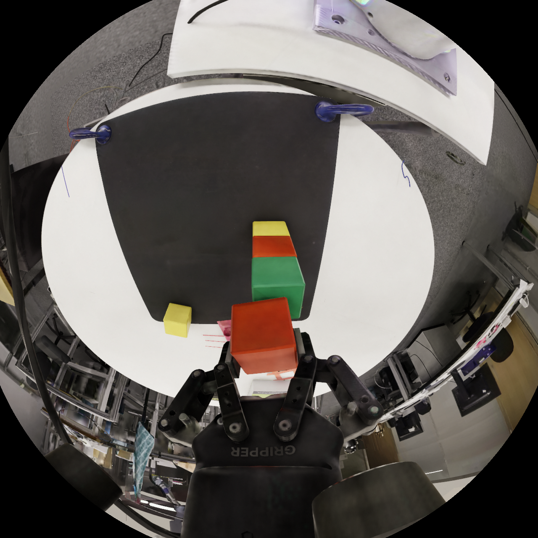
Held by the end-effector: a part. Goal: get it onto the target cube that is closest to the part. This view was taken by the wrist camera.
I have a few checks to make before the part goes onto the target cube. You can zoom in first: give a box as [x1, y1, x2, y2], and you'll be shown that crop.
[170, 260, 330, 420]
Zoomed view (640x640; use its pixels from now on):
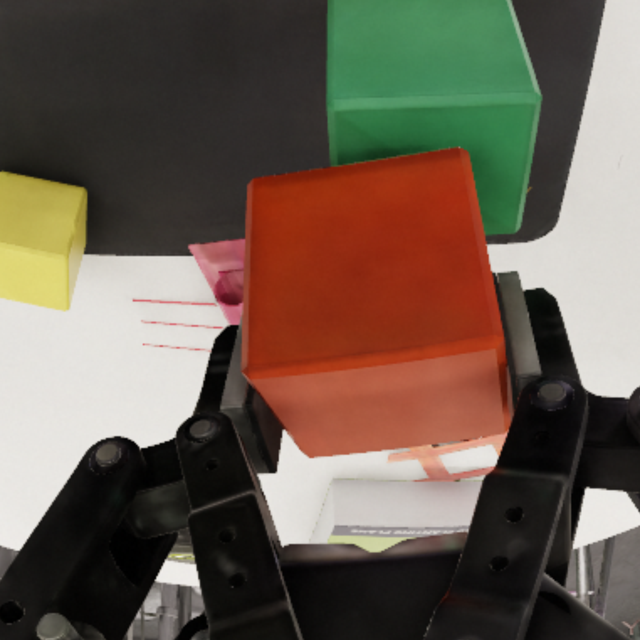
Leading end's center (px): (373, 222)
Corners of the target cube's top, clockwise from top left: (329, 107), (542, 99), (518, 235), (338, 245)
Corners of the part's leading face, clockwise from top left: (247, 174), (464, 140), (480, 260), (300, 287)
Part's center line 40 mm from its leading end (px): (385, 370)
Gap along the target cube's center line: 7.3 mm
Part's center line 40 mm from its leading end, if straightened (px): (383, 363)
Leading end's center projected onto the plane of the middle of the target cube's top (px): (372, 200)

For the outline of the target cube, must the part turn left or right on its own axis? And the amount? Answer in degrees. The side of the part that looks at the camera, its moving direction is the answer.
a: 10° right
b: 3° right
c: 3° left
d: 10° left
a

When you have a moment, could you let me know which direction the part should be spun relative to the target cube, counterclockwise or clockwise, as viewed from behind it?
Clockwise

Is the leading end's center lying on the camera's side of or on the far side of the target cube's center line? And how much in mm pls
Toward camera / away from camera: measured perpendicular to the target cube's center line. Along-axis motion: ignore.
Far side, 5.6 mm

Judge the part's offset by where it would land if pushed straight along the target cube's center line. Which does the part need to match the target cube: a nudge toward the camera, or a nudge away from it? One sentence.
It needs a nudge toward the camera.

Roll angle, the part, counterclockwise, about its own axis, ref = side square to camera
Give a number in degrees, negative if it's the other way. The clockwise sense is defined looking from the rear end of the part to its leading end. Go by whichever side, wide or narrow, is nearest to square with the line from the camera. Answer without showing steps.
+7

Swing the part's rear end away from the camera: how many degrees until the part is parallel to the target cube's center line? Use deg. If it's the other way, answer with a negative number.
-5
